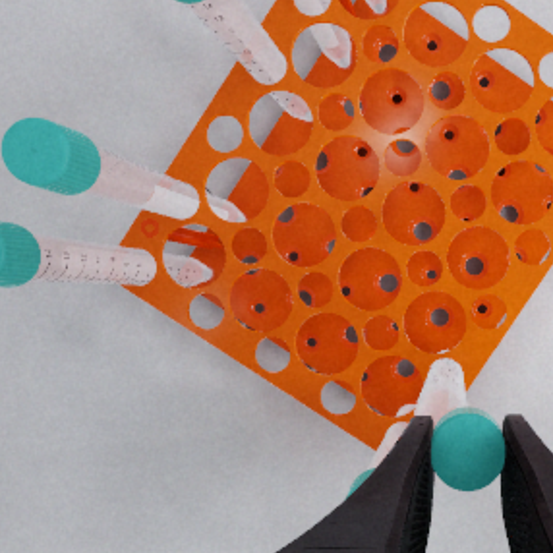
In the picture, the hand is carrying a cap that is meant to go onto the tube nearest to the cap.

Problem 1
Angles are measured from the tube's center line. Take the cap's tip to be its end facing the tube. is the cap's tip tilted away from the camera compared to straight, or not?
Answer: yes
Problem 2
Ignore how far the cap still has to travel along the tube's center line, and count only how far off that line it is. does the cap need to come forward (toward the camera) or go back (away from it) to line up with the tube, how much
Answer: forward, 5.0 mm
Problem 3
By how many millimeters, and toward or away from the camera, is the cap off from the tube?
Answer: 5.0 mm away from the camera.
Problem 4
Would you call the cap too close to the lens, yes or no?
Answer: No
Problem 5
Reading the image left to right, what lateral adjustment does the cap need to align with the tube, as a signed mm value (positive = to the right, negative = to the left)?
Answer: -8.4 mm
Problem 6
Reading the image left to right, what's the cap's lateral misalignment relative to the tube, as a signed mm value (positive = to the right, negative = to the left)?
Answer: +8.4 mm
